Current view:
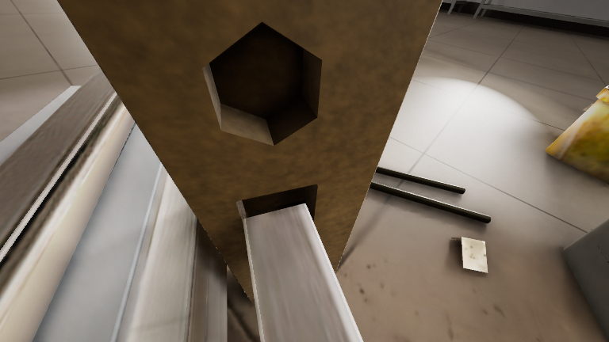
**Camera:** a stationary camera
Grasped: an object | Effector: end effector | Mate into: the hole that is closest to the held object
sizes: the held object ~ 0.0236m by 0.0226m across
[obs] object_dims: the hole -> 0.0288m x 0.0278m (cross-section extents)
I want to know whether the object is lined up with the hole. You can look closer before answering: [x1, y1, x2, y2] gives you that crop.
[200, 140, 400, 340]
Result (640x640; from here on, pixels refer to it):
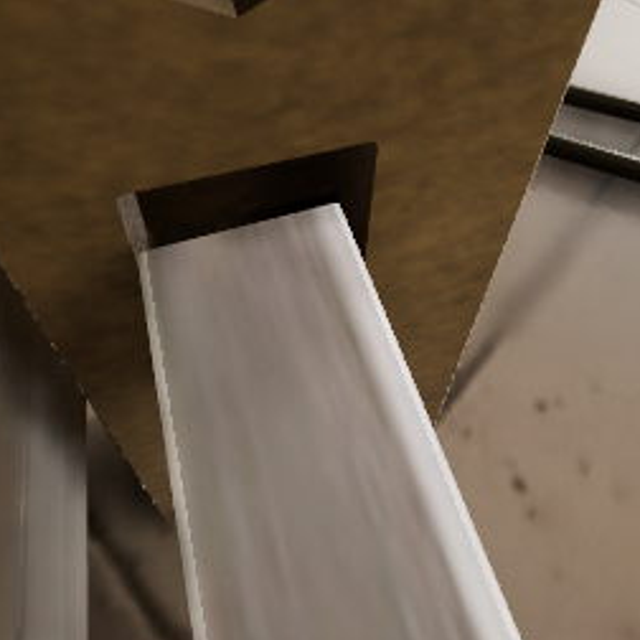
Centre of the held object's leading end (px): [247, 277]
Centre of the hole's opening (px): [259, 238]
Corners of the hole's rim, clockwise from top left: [113, 196], [378, 140], [363, 268], [158, 321]
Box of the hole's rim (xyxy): [113, 140, 378, 321]
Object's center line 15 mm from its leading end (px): [279, 394]
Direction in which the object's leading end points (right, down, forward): [-0.32, -0.68, 0.66]
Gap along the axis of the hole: 1.8 mm
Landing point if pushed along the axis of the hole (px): [244, 265]
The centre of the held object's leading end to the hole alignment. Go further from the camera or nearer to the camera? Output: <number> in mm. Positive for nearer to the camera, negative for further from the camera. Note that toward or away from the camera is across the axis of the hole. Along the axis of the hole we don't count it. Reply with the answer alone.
5.1
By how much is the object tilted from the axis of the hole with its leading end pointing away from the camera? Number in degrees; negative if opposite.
0.0
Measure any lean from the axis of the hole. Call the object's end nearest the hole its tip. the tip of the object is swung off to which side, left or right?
left
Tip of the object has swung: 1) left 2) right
1
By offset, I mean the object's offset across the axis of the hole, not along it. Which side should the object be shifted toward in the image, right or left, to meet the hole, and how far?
Right, 2.5 mm
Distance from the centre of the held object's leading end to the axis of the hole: 5.7 mm
